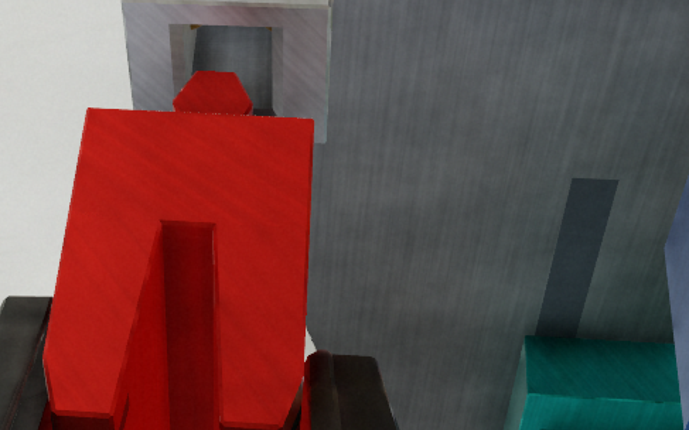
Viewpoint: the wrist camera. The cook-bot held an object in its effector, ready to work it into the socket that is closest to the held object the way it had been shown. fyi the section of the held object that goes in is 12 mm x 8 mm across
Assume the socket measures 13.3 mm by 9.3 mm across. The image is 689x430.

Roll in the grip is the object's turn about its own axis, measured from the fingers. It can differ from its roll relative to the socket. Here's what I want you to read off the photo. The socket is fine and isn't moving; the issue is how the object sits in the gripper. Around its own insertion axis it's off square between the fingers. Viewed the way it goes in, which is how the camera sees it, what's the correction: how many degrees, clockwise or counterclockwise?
2 degrees clockwise

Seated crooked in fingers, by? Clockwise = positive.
-2°

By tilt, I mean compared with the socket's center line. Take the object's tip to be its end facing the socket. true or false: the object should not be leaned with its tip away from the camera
true

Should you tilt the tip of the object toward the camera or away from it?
toward

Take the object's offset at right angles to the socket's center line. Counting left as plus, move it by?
-0.8 mm

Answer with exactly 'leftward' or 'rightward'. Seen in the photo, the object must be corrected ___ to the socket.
rightward

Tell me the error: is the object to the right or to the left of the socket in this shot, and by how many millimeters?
To the left, 0.8 millimeters

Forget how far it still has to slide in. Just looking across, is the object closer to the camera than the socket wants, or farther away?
farther away

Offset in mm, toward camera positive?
-2.4 mm

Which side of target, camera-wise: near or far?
Far.
